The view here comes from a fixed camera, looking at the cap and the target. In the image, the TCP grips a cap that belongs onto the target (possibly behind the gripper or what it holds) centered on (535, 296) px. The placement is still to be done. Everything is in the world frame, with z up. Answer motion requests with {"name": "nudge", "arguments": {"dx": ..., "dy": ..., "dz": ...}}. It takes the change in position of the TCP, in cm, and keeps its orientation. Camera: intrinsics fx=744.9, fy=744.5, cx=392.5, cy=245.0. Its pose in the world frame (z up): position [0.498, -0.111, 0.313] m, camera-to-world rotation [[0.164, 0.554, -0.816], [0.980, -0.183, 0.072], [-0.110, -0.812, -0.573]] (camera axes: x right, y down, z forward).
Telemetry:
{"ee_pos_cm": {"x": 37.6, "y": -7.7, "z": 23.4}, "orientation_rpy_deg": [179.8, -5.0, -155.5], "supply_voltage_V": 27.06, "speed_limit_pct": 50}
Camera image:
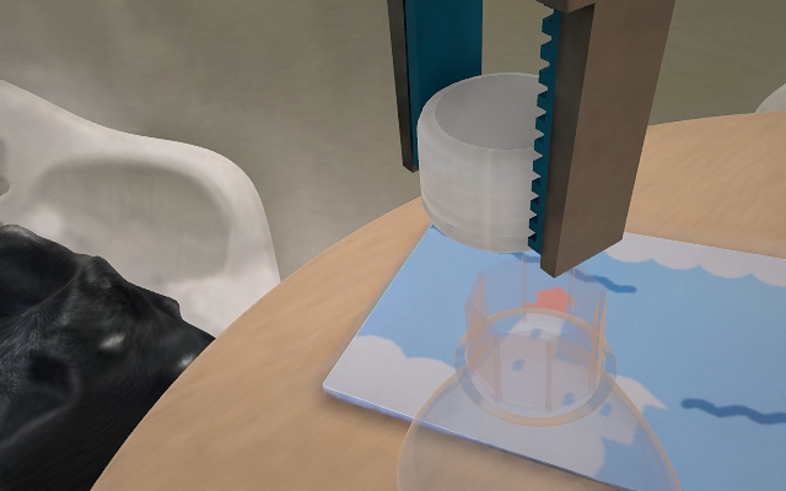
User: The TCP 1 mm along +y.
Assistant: {"name": "nudge", "arguments": {"dx": 0.0, "dy": 0.1, "dz": 0.0}}

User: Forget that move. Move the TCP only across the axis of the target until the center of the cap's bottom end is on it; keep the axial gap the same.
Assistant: {"name": "nudge", "arguments": {"dx": 1.4, "dy": 0.2, "dz": 0.0}}
